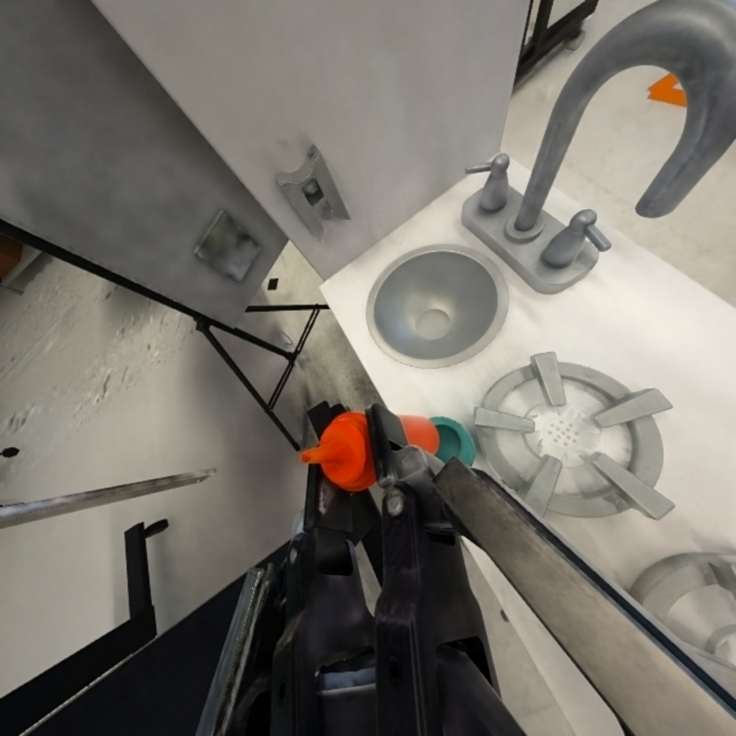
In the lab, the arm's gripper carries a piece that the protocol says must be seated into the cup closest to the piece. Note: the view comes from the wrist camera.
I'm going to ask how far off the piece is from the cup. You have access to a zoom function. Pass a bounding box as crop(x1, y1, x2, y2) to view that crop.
crop(320, 360, 540, 580)
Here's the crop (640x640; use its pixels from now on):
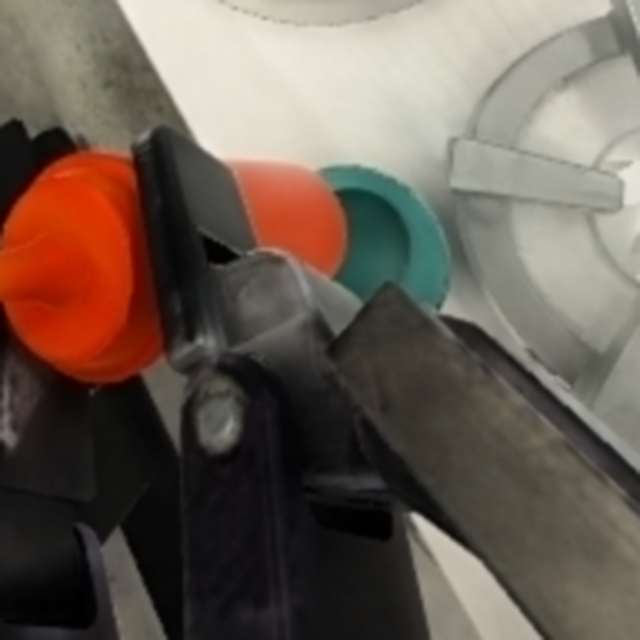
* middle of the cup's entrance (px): x=352, y=256
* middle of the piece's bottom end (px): x=283, y=226
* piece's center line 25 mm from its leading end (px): x=243, y=234
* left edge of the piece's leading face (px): x=225, y=224
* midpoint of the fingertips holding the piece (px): x=100, y=210
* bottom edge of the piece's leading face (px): x=287, y=295
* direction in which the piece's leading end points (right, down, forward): [0.55, 0.18, 0.81]
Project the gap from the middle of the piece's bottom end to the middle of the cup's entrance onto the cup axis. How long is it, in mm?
Unclear when looking along the axis: about 0 to 17 mm. A side view would help.
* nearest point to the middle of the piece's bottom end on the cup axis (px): x=352, y=258
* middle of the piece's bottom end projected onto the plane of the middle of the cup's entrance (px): x=285, y=225
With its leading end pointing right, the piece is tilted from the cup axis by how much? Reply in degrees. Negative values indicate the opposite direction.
15
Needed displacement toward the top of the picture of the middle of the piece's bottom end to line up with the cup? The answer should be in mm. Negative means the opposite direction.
-7.5
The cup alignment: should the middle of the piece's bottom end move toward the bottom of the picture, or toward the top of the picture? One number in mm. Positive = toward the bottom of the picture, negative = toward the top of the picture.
7.5
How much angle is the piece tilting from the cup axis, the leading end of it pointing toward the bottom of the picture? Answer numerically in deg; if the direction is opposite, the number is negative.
-2
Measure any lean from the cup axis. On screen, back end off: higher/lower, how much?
Lower, 2°
